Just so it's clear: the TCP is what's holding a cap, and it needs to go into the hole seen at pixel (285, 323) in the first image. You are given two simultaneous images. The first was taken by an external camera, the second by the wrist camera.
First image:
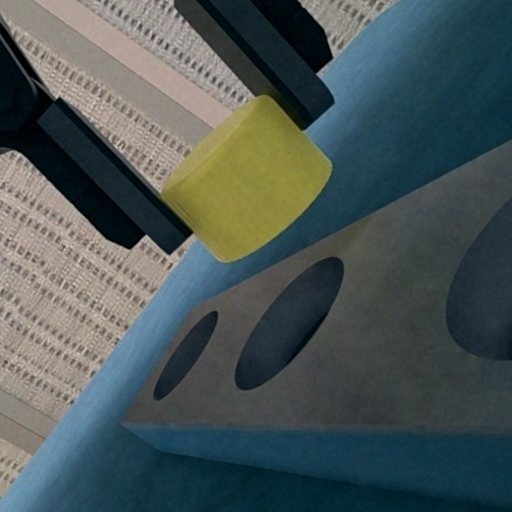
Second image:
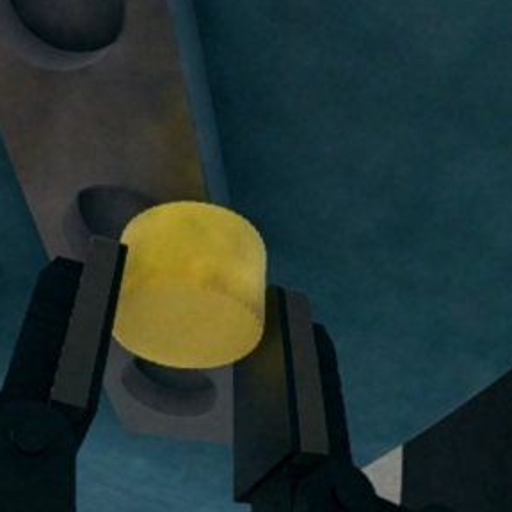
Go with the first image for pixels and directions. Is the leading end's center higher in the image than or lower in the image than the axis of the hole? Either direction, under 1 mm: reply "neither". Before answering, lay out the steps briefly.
Leading end at (272, 212), hole at (285, 323)
Gap along the axis ≈ 12.1 mm
Pushed straight in, it lands at (318, 244)
Its miss has a component of 82.6 px up in the image
Scale that way ≈ 5.04 px/mm
Offset = 82.6 / 5.04 = 16.4 mm
=> Higher
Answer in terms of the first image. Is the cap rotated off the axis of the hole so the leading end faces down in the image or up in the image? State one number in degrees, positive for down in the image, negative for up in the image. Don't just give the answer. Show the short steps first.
Leading end at (272, 212)
10 mm back along its center line: (240, 178)
If it were straight, that would be at (233, 185)
The difference has a component of 9.0 px up in the image
At about 4.95 px/mm, that's 9.0 / 4.95 = 1.8 mm
Its rear end leans asin(1.8 / 10) = 10° that way, so its leading end points down in the image
=> 10
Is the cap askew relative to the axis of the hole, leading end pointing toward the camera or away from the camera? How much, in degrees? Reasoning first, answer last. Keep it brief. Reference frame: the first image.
Leading end at (272, 212)
10 mm back along its center line: (240, 178)
If it were straight, that would be at (233, 185)
The difference has a component of 0.7 px toward the camera
At about 0.67 px/mm, that's 0.7 / 0.67 = 1.0 mm
Its rear end leans asin(1.0 / 10) = 6° that way, so its leading end points away from the camera
=> 6° away
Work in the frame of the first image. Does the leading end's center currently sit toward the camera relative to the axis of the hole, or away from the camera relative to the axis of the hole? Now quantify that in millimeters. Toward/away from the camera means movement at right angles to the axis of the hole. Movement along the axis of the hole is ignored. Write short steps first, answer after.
The first image: leading end at (272, 212), hole at (285, 323)
The second image: leading end at (192, 252), hole at (121, 238)
Let g be the gap along the axis, d the offset away from the first image's camera, and s the offset downward in the first image
s ≈ -16.4 mm
In the first image it looks 16.0 mm out along the axis: 0.95 g + 0.31 d + 0.02 s = 16.0
In the second image it looks -4.1 mm out along the axis: 0.7 g - 0.71 d + 0.09 s = -4.1
Solving: g = 12.1 mm, d = 15.6 mm
=> 15.6 mm away
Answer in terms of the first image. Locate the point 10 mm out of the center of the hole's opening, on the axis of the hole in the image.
(243, 293)
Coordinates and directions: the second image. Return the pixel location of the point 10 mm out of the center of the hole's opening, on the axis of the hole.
(107, 265)
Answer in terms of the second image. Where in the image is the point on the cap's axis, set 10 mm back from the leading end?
(188, 291)
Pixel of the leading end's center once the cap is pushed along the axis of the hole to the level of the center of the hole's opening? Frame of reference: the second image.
(205, 217)
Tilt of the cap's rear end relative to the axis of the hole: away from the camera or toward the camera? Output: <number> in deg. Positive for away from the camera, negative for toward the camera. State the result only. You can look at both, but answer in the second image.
5
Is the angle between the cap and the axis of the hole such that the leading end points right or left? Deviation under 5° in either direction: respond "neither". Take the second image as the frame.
Left
